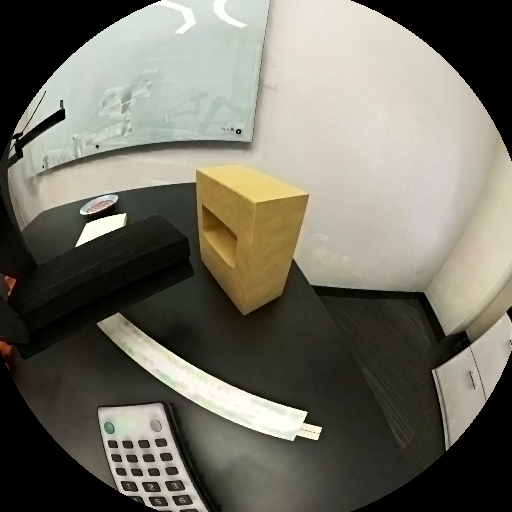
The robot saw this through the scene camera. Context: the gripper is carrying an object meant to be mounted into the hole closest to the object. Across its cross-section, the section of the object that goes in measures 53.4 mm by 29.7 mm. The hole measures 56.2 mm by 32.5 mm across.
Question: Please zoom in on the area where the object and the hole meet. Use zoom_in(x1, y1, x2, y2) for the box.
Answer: zoom_in(0, 80, 280, 360)
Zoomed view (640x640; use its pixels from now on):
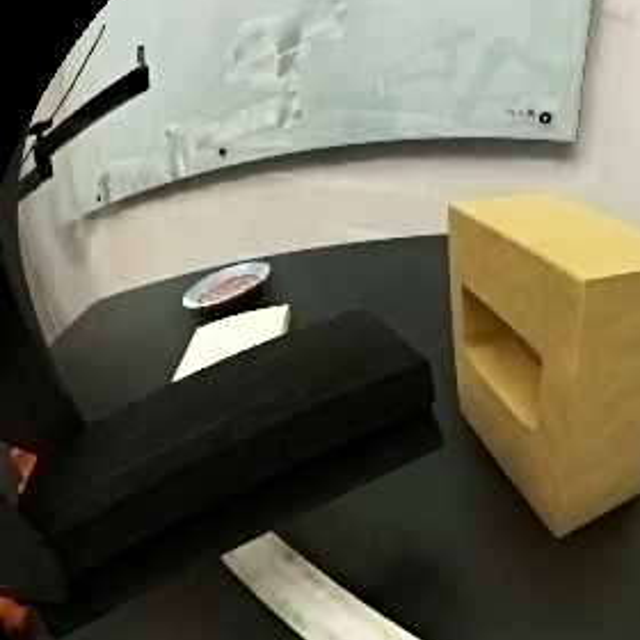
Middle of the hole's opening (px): [495, 355]
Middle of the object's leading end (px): [401, 372]
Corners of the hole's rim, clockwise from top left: [461, 282], [541, 354], [537, 440], [465, 356]
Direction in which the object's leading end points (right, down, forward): [0.72, -0.36, 0.59]
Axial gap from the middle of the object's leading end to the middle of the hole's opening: 33.7 mm
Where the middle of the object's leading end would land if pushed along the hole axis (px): [502, 342]
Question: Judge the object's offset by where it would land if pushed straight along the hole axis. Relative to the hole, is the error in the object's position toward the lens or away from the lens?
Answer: Toward the lens
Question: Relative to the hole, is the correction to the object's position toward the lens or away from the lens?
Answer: Away from the lens
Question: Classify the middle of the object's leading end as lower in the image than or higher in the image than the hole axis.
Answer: Higher
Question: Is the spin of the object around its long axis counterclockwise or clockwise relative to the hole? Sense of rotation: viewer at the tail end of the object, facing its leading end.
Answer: Counterclockwise
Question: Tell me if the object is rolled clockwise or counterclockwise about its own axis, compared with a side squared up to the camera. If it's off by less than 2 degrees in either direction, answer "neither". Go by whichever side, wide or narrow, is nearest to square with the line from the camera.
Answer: Clockwise
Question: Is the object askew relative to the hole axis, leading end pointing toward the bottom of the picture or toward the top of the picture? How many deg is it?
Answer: 3 degrees up
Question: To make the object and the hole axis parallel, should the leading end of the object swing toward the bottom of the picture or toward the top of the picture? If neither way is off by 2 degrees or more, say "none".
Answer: Down
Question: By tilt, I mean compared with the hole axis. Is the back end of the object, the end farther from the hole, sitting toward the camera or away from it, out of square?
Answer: Toward the camera
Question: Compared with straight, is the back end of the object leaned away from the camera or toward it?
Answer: Toward the camera
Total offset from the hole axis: 9.2 mm
